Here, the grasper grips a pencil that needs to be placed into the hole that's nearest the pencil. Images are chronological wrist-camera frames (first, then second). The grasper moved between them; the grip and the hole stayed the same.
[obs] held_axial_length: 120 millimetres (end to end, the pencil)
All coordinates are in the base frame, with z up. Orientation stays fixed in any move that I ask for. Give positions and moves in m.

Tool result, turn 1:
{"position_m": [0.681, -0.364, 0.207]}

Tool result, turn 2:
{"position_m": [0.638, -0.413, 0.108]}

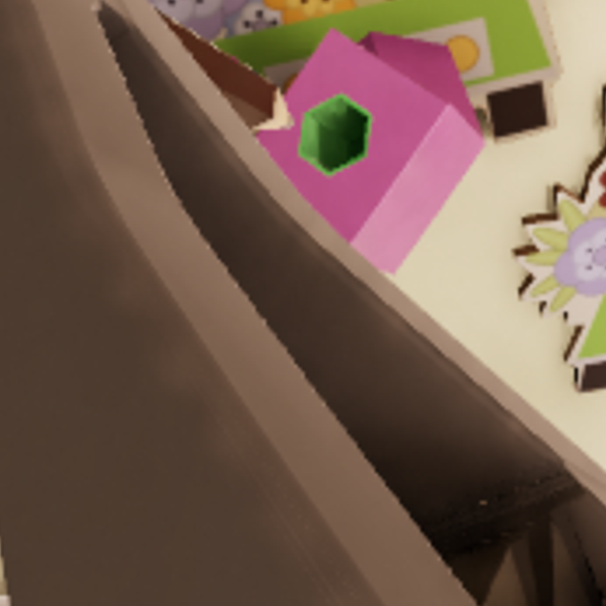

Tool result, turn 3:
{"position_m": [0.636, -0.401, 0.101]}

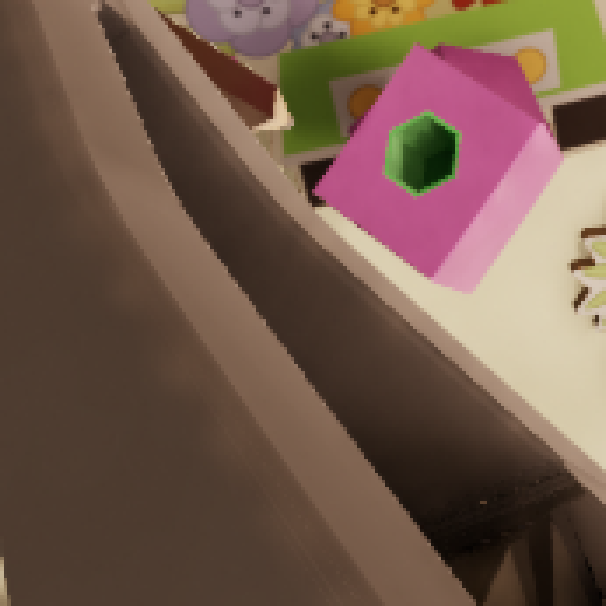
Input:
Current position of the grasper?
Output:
[0.636, -0.401, 0.101]
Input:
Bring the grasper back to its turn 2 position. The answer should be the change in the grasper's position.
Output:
[0.002, -0.012, 0.007]
